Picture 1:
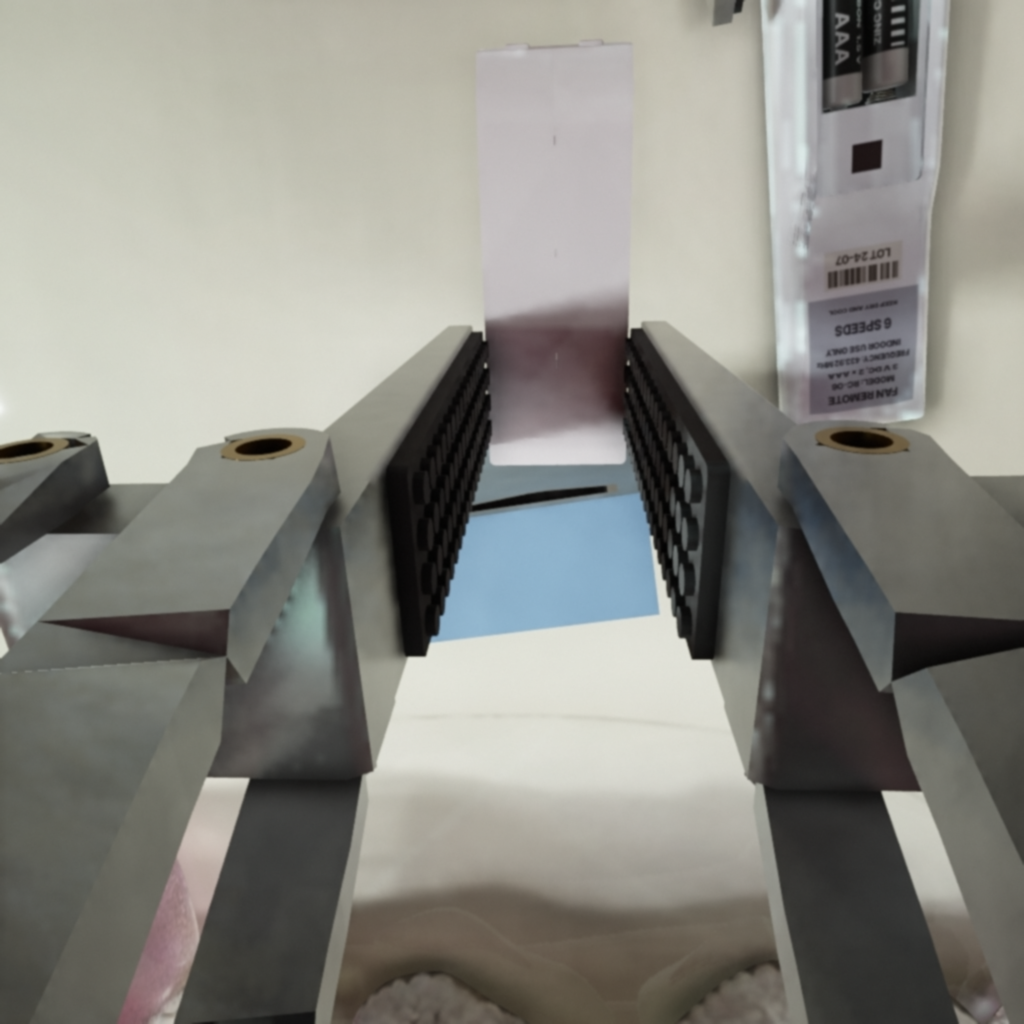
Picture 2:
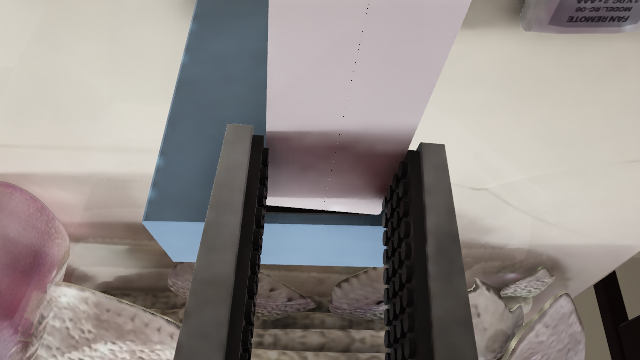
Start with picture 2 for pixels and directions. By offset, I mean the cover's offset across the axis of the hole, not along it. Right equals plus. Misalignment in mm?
4.5 mm
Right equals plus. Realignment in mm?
-4.5 mm
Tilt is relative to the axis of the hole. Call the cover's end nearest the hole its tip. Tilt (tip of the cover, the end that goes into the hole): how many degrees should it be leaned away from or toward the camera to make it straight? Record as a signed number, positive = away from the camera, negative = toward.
3°
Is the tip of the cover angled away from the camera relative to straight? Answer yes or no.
no
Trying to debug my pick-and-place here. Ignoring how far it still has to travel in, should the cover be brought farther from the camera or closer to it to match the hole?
Farther
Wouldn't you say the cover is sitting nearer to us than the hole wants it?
Yes
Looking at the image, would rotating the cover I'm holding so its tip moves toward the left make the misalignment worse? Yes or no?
Yes
